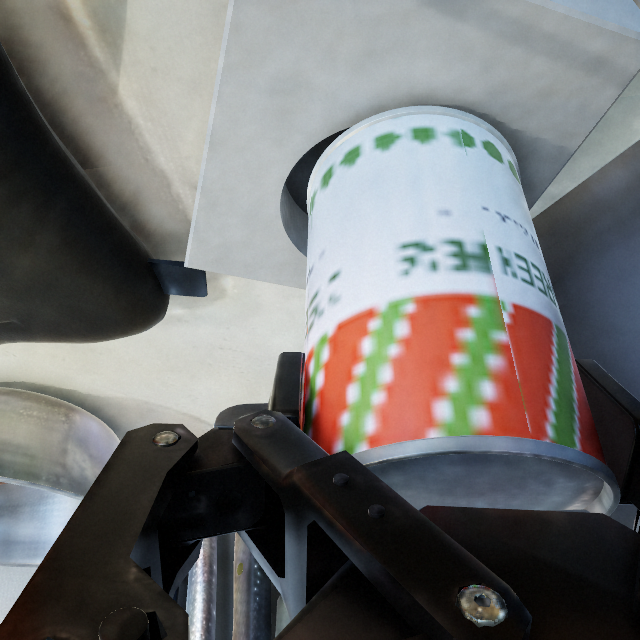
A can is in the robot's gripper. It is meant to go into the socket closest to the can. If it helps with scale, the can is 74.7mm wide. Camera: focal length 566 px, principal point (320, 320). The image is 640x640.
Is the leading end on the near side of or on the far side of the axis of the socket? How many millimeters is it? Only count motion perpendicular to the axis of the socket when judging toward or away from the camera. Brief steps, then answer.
Leading end at (410, 199), socket at (381, 210)
Gap along the axis ≈ 3.1 mm
Pushed straight in, it lands at (409, 193)
Its miss has a component of 11.9 px to the near side
Scale that way ≈ 2.06 px/mm
Offset = 11.9 / 2.06 = 5.8 mm
Answer: Near side, 5.8 mm
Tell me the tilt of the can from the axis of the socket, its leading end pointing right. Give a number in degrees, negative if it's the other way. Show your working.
Leading end at (410, 199)
50 mm back along its center line: (424, 308)
If it were straight, that would be at (428, 308)
The difference has a component of 3.8 px left
At about 3.32 px/mm, that's 3.8 / 3.32 = 1.1 mm
Its rear end leans asin(1.1 / 50) = 1° that way, so its leading end points right
Answer: +1
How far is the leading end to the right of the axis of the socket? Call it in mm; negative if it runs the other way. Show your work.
Leading end at (410, 199), socket at (381, 210)
Gap along the axis ≈ 3.1 mm
Pushed straight in, it lands at (409, 193)
Its miss has a component of 30.4 px right
Scale that way ≈ 2.75 px/mm
Offset = 30.4 / 2.75 = 11.1 mm
Answer: +11.1
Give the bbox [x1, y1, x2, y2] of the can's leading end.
[307, 105, 518, 269]
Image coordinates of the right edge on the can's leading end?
(518, 183)
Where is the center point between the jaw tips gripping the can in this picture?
(426, 375)
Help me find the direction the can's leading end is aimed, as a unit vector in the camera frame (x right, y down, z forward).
[0.01, -0.80, 0.60]
